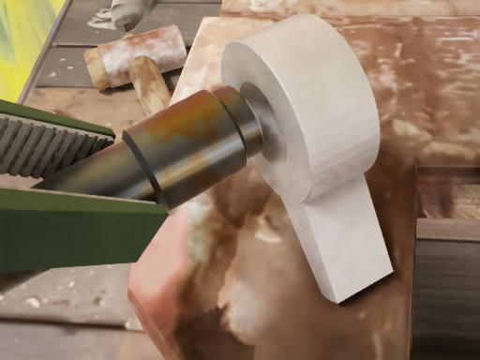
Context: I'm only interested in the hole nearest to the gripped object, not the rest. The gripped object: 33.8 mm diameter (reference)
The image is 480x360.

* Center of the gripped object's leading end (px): (246, 117)
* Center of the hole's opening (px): (262, 125)
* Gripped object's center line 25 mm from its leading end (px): (190, 147)
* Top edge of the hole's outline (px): (243, 82)
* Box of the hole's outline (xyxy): [239, 81, 287, 167]
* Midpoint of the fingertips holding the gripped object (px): (117, 191)
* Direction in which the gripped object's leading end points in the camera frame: [0.84, -0.48, 0.26]
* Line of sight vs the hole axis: 70°
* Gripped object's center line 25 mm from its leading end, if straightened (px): (188, 142)
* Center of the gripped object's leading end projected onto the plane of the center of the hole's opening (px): (251, 115)
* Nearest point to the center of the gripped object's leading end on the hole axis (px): (257, 127)
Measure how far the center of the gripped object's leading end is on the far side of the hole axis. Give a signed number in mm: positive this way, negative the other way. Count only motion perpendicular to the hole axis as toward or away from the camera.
6
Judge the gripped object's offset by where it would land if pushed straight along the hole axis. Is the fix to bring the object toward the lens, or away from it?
Toward the lens, 6 mm.
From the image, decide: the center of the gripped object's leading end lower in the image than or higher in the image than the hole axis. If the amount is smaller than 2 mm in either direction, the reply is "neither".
Higher
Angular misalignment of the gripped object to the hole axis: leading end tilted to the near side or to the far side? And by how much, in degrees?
0°
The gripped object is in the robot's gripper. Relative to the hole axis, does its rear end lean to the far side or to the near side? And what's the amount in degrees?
0°
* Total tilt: 4°
